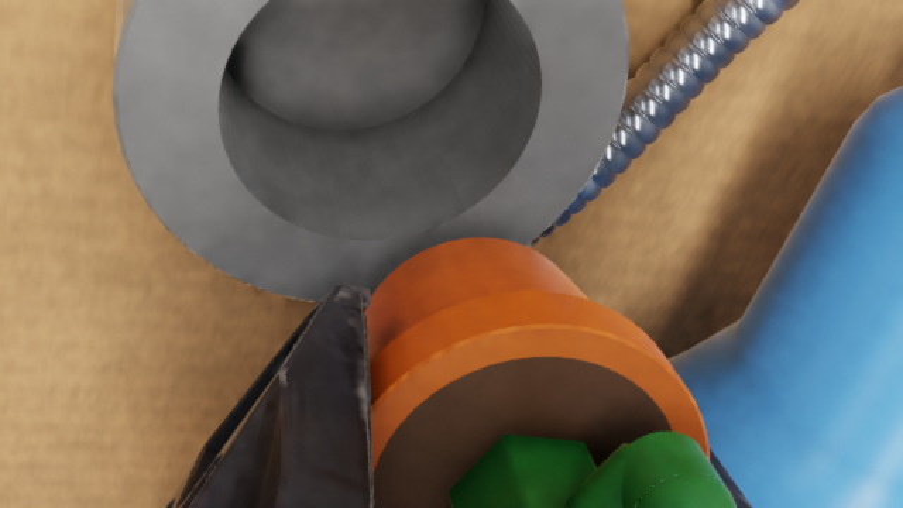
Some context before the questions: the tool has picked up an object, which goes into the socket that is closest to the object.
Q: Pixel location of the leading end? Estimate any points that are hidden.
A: [471, 343]
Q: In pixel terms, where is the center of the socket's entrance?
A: [385, 110]
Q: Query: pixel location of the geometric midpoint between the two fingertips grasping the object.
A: [511, 366]
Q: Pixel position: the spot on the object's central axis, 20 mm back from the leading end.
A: [506, 440]
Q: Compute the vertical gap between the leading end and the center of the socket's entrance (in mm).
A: 14.9
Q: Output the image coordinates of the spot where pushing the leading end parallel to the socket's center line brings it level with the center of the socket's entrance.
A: [443, 264]
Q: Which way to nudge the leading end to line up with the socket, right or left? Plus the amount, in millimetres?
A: 0.4 mm left
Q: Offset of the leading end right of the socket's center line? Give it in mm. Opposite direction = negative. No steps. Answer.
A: +0.4
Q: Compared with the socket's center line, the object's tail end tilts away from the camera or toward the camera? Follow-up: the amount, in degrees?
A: 15 degrees toward
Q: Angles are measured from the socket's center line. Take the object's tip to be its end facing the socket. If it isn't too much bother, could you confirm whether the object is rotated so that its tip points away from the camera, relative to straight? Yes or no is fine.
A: Yes
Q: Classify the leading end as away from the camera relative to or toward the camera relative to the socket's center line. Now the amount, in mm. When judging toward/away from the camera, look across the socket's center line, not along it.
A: 24.5 mm away
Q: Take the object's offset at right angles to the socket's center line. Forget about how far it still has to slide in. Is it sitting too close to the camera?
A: No
